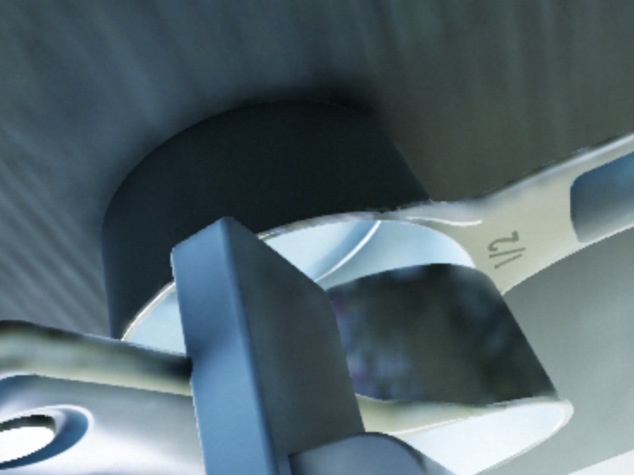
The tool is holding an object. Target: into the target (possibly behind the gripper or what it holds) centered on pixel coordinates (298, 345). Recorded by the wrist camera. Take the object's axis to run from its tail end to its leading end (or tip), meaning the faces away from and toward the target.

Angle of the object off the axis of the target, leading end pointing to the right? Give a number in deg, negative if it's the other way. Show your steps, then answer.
Leading end at (340, 339)
10 mm back along its center line: (361, 392)
If it were straight, that would be at (359, 388)
The difference has a component of 0.3 px to the right
At about 6.03 px/mm, that's 0.3 / 6.03 = 0.0 mm
Its tail end leans asin(0.0 / 10) = 0° that way
Final answer: 0
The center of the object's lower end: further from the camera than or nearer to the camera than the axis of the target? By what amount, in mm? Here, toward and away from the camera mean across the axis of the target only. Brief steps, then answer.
Leading end at (340, 339), target at (298, 345)
Gap along the axis ≈ 10.0 mm
Pushed straight in, it lands at (322, 294)
Its miss has a component of 39.5 px nearer to the camera
Scale that way ≈ 2.81 px/mm
Offset = 39.5 / 2.81 = 14.1 mm
Final answer: nearer, 14.1 mm
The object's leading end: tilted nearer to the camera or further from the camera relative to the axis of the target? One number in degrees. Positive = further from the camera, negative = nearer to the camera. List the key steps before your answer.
Leading end at (340, 339)
10 mm back along its center line: (361, 392)
If it were straight, that would be at (359, 388)
The difference has a component of 5.2 px further from the camera
At about 2.67 px/mm, that's 5.2 / 2.67 = 1.9 mm
Its tail end leans asin(1.9 / 10) = 11° that way, so its leading end points nearer to the camera
Final answer: -11
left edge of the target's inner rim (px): (129, 409)
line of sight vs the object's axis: 72 degrees
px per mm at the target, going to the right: 5.3
